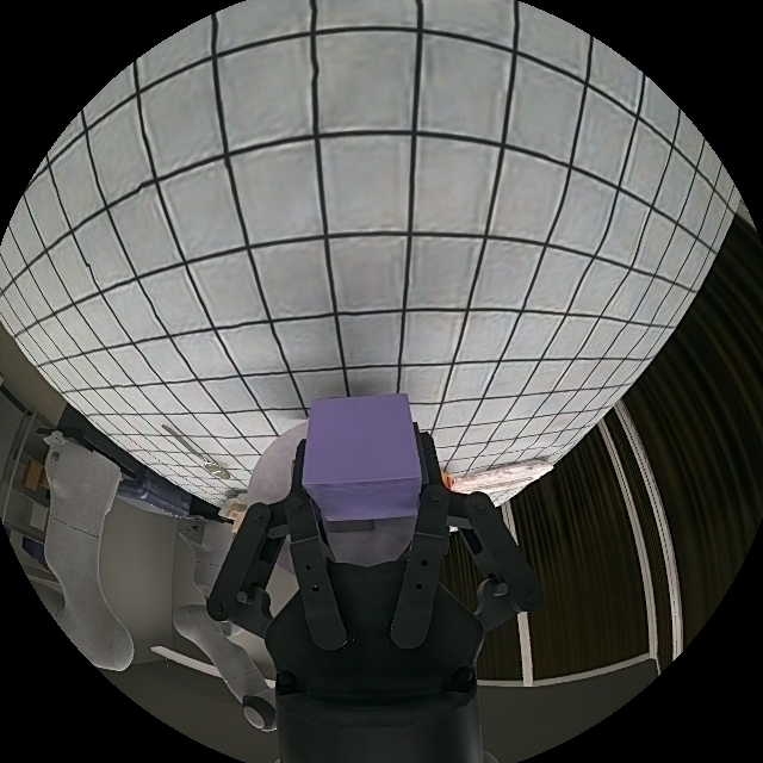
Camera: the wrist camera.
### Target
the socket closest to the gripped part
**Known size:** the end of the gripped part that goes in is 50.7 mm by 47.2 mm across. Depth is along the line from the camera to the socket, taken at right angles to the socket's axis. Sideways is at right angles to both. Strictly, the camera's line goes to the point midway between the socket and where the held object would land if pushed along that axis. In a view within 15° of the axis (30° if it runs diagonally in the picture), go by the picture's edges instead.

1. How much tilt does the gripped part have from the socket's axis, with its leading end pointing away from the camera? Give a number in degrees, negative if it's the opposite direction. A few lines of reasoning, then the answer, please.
If it were straight, the gripped part would be seen about 17° from end-on
It's seen about 26° from end-on
Its rear end leans 26 - 17 = 9° away from the camera, so its leading end points toward the camera
Final answer: -9
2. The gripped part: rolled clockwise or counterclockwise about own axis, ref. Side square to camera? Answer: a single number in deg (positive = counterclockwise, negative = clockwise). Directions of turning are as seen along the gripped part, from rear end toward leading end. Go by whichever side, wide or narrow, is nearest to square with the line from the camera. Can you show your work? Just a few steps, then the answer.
Across its leading end, its midline runs from x=327, y=484 to x=413, y=478
Square to the camera, that would run from x=327, y=489 to x=412, y=474
So it's rolled about 7° clockwise
Final answer: -7
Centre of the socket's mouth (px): x=329, y=494
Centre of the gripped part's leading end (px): x=370, y=482
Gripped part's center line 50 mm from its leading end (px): x=361, y=432
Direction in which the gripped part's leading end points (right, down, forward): [0.05, 0.73, 0.69]
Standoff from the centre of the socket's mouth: 13.2 mm
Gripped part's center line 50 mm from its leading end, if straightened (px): x=365, y=447
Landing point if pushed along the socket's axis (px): x=371, y=488
